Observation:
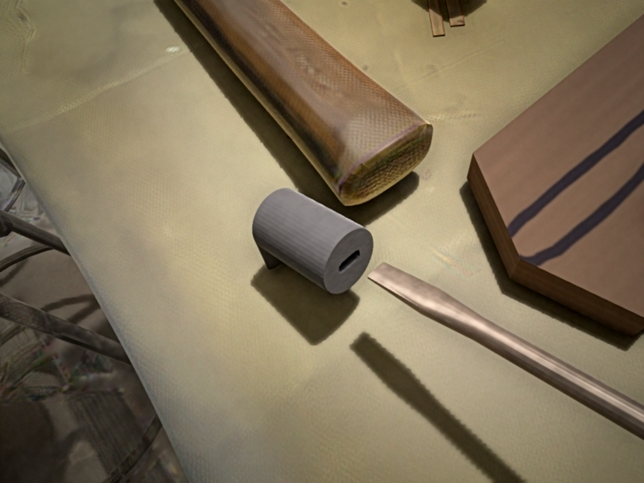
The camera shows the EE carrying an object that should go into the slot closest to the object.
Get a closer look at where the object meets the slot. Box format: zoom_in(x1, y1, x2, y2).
zoom_in(300, 180, 450, 330)
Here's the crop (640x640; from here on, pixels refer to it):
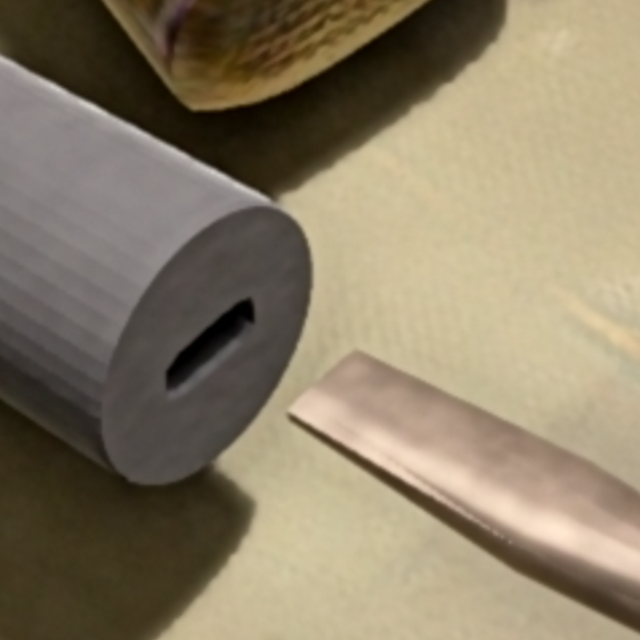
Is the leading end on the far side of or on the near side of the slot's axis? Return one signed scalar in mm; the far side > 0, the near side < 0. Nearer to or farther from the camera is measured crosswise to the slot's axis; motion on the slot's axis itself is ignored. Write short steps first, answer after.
Leading end at (323, 384), slot at (211, 347)
Gap along the axis ≈ 9.4 mm
Pushed straight in, it lands at (215, 321)
Its miss has a component of 9.7 px to the near side
Scale that way ≈ 7.96 px/mm
Offset = 9.7 / 7.96 = 1.2 mm
=> -1.2
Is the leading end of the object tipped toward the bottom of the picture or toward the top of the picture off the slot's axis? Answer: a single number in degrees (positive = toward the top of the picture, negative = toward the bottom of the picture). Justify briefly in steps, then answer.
Leading end at (323, 384)
20 mm back along its center line: (583, 533)
If it were straight, that would be at (583, 537)
The difference has a component of 3.7 px toward the top of the picture
At about 17.1 px/mm, that's 3.7 / 17.1 = 0.2 mm
Its rear end leans asin(0.2 / 20) = 1° that way, so its leading end points toward the bottom of the picture
=> -1
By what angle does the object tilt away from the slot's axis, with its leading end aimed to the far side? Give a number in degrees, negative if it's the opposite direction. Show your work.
Leading end at (323, 384)
20 mm back along its center line: (583, 533)
If it were straight, that would be at (583, 537)
The difference has a component of 1.6 px to the near side
At about 6.4 px/mm, that's 1.6 / 6.4 = 0.2 mm
Its rear end leans asin(0.2 / 20) = 1° that way, so its leading end points to the far side
=> 1
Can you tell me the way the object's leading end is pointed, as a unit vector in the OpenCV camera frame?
[-0.70, -0.40, 0.59]
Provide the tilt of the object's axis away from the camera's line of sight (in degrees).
60 degrees
